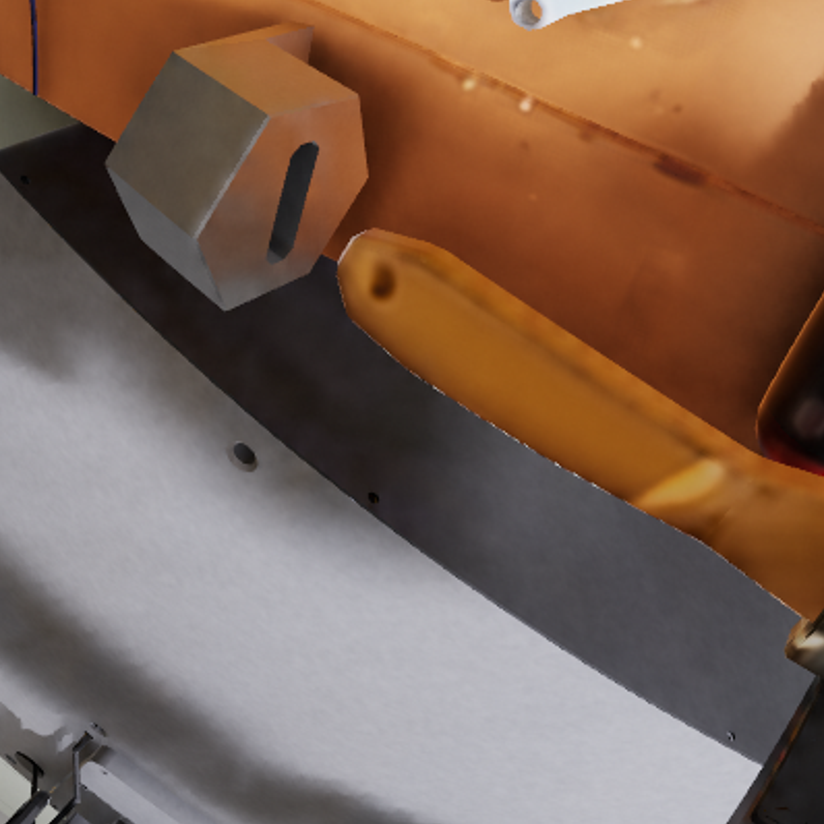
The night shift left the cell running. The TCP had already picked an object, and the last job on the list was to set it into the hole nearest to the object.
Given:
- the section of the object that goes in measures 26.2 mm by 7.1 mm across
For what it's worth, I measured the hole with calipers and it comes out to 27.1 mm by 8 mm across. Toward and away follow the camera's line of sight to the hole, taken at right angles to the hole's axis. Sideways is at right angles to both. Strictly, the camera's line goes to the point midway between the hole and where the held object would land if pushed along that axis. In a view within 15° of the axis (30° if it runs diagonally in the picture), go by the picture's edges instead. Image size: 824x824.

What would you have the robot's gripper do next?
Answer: Move the object 2.0 mm up in the image and 13.0 mm towards the camera. Then guide it straight in.

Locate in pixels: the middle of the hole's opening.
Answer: (291, 205)

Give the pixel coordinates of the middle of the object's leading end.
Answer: (344, 254)

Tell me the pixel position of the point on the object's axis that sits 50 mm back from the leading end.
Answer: (554, 397)

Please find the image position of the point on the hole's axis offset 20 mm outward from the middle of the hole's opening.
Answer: (371, 260)

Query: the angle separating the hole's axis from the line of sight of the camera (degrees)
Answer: 59°

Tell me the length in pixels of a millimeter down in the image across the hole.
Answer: 5.3

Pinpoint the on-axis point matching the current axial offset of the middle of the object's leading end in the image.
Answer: (324, 228)

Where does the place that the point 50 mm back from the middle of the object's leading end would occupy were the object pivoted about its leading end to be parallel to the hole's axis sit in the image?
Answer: (555, 395)

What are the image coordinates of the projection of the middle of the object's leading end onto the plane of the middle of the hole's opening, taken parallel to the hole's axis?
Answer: (312, 232)
